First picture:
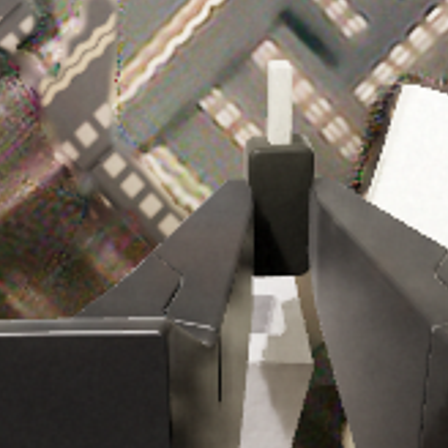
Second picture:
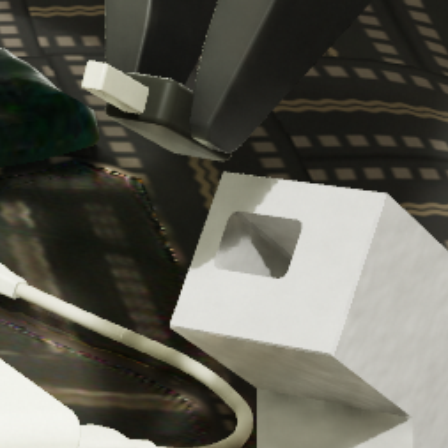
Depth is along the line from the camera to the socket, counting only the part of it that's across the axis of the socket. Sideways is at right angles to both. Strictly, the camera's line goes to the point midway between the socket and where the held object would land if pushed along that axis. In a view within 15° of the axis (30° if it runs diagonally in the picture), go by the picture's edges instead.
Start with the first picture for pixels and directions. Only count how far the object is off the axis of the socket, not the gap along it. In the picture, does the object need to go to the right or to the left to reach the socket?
It needs to go to the left.
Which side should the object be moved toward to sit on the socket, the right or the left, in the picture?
left
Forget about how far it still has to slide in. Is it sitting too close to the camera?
Yes
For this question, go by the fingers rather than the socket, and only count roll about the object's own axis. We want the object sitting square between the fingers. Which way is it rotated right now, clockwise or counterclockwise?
Right now it's rotated counterclockwise, by 4.3°.
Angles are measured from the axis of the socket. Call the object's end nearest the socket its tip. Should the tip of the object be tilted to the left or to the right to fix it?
The tip should be tilted to the left.
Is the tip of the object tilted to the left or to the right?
The tip is tilted to the right.
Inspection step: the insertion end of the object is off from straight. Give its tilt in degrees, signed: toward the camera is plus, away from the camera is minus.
7.5°
